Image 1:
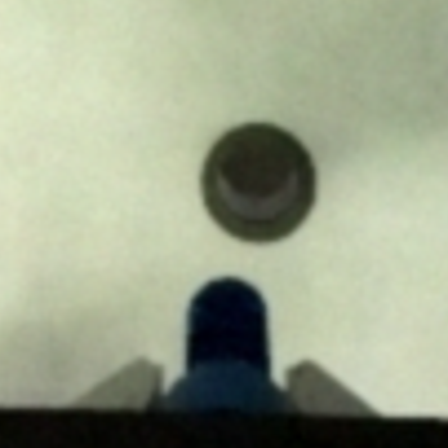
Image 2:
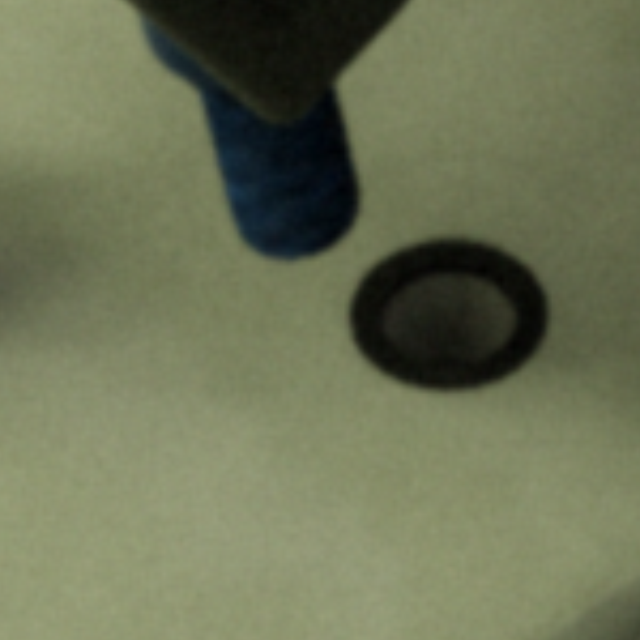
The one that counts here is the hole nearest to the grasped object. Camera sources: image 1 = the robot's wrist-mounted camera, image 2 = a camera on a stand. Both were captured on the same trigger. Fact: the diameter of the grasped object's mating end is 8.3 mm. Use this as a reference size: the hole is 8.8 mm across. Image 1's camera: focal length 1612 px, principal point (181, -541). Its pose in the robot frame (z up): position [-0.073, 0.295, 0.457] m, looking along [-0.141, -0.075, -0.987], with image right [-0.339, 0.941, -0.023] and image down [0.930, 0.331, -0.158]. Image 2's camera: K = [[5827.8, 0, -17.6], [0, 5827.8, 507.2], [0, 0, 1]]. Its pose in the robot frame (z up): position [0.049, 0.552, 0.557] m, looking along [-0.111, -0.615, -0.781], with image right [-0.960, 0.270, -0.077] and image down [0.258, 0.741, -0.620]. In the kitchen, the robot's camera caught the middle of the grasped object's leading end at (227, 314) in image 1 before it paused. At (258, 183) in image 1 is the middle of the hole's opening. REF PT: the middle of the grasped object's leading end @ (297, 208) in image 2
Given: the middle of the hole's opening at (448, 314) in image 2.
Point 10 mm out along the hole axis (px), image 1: (260, 210)
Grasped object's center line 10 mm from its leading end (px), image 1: (226, 367)
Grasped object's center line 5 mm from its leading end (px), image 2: (284, 160)
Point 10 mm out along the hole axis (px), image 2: (446, 213)
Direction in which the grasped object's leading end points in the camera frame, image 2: [0.20, 0.56, 0.80]
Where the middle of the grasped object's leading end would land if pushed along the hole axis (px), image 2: (304, 349)
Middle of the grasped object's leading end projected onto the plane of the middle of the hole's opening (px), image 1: (227, 268)
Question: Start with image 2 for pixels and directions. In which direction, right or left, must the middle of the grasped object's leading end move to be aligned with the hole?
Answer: Right
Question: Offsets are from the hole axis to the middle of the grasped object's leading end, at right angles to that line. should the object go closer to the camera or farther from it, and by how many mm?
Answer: farther from the camera, 3 mm
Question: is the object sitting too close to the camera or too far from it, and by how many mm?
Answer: too close to the camera, 3 mm
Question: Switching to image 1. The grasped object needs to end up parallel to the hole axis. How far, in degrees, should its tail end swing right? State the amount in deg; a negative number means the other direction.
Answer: 1.5
